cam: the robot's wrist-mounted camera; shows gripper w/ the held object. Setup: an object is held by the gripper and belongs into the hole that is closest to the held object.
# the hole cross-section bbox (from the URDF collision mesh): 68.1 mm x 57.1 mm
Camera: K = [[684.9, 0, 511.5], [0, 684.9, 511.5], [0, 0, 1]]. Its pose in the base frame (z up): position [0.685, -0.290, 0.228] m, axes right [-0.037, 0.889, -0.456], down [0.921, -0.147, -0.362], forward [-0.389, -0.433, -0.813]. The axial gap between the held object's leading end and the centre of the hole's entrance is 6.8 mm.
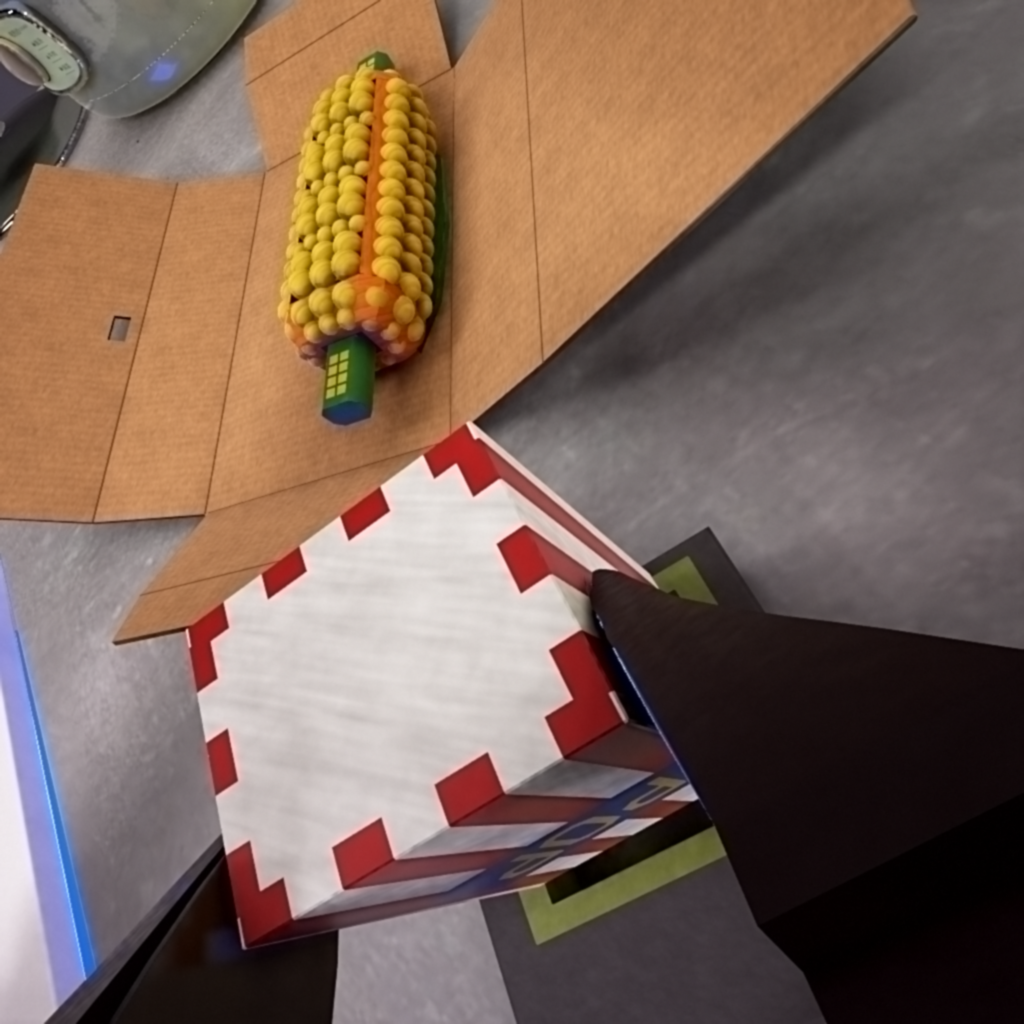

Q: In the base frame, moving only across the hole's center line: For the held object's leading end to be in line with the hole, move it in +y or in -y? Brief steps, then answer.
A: Move down in the image ≈ 2.7 mm, along [0.96, -0.27, 0.00]
Move away from the camera ≈ -3.9 mm, along [-0.27, -0.96, 0.00]
y: 2.7 × -0.27 + -3.9 × -0.96 = 3.0 mm
=> +y
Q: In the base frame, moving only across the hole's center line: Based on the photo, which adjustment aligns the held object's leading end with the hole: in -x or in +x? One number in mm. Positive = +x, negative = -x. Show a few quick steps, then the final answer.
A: Move down in the image ≈ 2.7 mm, along [0.96, -0.27, 0.00]
Move away from the camera ≈ -3.9 mm, along [-0.27, -0.96, 0.00]
x: 2.7 × 0.96 + -3.9 × -0.27 = 3.6 mm
=> 3.6
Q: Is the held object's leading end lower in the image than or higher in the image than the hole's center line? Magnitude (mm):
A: higher, 2.7 mm
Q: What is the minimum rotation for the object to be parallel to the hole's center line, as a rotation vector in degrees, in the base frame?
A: [1, -2, 0]
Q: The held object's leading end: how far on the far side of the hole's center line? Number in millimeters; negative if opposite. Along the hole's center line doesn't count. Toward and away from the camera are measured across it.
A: 3.9
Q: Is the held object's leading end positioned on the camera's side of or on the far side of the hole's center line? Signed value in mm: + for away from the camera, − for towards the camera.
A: 3.9
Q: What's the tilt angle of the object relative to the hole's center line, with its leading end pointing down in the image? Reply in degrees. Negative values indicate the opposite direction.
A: -1
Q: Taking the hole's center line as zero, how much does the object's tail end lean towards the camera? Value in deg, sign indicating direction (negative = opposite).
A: 1
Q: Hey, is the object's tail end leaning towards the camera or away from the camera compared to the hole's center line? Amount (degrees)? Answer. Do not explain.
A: towards, 1°
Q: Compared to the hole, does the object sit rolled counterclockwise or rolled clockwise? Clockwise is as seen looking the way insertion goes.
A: counterclockwise
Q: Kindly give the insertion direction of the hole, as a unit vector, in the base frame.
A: [0.00, 0.00, -1.00]
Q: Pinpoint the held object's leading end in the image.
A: (596, 723)
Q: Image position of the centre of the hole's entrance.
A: (616, 740)
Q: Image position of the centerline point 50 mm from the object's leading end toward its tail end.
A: (514, 703)
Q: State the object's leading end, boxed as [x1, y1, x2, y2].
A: [461, 573, 766, 887]
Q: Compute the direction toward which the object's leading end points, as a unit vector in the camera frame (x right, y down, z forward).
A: [0.44, 0.34, 0.83]
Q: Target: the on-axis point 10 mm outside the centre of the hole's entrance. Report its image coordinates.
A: (603, 736)
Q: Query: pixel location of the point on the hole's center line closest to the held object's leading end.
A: (607, 737)
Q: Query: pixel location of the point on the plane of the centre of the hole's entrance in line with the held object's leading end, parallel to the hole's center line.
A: (605, 726)
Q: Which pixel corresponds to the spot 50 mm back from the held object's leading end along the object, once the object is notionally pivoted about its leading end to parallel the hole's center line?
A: (510, 696)
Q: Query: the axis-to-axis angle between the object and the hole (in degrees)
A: 2°
